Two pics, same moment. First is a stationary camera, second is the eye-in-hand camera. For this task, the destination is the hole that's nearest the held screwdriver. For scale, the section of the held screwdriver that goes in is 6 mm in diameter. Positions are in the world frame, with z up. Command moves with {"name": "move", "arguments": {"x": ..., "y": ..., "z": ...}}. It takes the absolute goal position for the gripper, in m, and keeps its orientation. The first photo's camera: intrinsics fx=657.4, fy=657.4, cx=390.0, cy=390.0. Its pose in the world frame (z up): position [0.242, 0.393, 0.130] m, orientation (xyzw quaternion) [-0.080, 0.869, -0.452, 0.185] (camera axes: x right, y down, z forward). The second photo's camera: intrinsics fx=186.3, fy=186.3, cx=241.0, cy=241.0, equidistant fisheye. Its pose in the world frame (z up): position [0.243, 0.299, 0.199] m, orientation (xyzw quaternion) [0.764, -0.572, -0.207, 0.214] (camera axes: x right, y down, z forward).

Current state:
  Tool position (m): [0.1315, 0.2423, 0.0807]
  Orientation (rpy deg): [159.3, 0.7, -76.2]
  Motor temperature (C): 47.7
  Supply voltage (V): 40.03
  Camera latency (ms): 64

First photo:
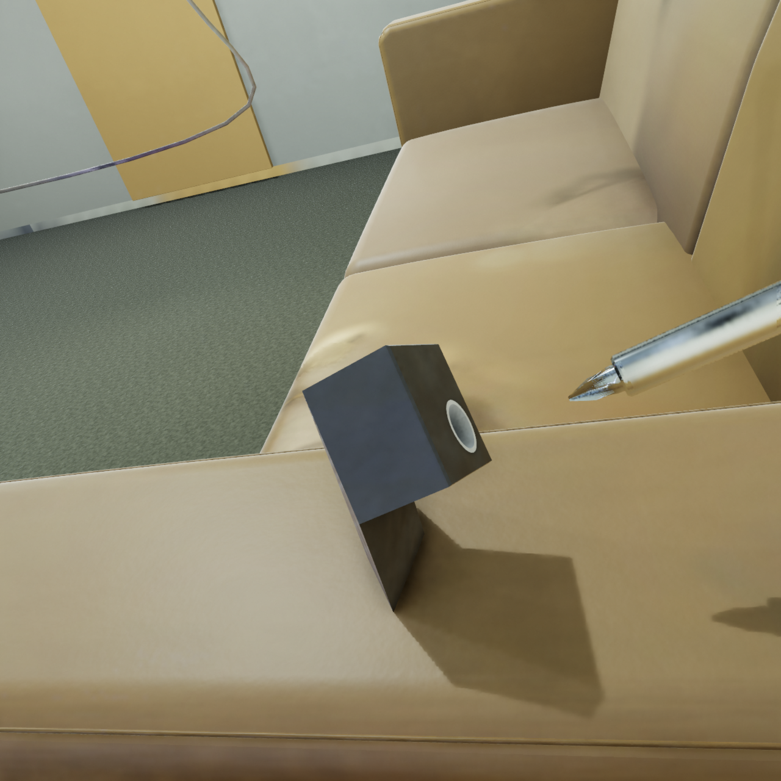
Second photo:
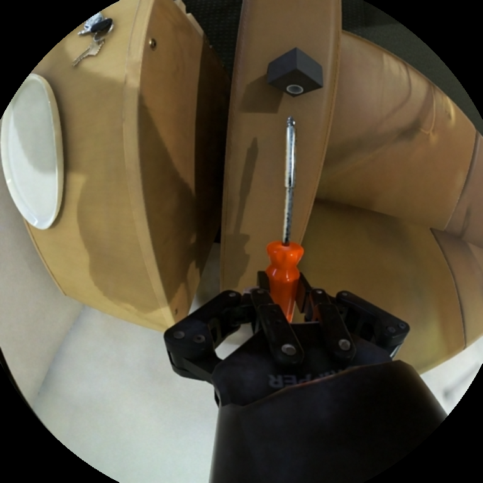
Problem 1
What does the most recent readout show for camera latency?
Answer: 64 ms
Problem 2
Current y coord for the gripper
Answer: 0.2423 m
